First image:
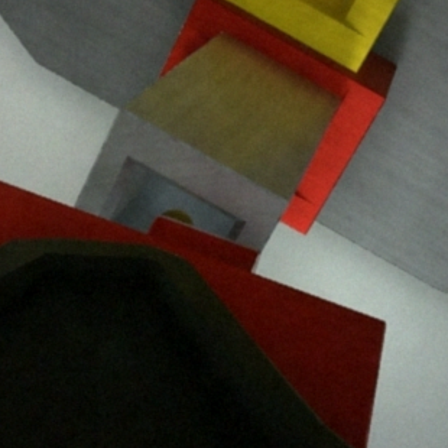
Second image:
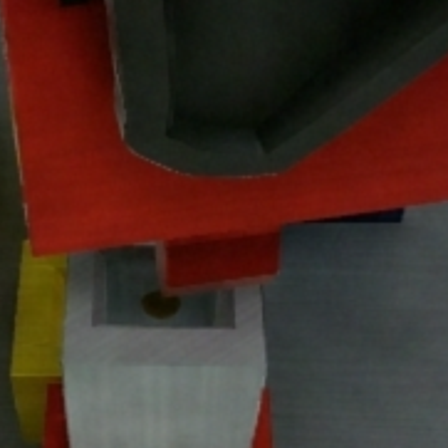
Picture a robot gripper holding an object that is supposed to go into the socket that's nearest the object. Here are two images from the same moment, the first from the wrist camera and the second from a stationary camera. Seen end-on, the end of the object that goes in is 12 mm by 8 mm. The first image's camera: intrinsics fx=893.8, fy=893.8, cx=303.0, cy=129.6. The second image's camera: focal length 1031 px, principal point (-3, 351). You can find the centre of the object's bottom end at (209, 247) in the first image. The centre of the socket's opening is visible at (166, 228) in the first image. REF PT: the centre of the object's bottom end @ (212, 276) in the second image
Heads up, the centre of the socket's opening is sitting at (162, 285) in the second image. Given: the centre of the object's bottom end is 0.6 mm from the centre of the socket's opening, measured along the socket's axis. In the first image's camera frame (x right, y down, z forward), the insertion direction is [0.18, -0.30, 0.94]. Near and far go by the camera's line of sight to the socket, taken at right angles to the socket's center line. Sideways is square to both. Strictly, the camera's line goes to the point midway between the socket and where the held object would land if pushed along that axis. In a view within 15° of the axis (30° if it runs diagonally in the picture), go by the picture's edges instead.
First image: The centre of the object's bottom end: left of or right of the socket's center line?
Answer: Right

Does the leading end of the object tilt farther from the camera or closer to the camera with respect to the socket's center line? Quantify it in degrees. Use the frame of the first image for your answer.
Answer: Farther, 1°

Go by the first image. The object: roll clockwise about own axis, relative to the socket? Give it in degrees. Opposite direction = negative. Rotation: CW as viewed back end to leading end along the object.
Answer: -11

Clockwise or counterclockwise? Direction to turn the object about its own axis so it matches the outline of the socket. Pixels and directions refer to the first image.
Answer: Clockwise

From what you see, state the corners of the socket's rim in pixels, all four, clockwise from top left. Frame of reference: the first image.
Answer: (130, 161), (240, 223), (201, 292), (95, 232)

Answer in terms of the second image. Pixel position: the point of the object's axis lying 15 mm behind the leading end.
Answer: (223, 184)

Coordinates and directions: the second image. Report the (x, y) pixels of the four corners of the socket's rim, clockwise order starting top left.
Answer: (100, 249), (227, 249), (229, 324), (96, 323)

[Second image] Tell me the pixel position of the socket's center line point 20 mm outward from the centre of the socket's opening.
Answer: (167, 161)

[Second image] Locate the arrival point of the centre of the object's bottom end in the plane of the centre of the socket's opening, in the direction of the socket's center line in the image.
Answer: (212, 280)

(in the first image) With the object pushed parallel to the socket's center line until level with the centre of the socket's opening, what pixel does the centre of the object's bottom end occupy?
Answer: (210, 245)

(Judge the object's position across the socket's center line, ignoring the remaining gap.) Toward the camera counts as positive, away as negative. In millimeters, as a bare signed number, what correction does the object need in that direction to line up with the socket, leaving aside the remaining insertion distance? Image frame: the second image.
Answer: 1

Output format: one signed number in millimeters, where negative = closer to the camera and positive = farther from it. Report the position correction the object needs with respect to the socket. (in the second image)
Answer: -1
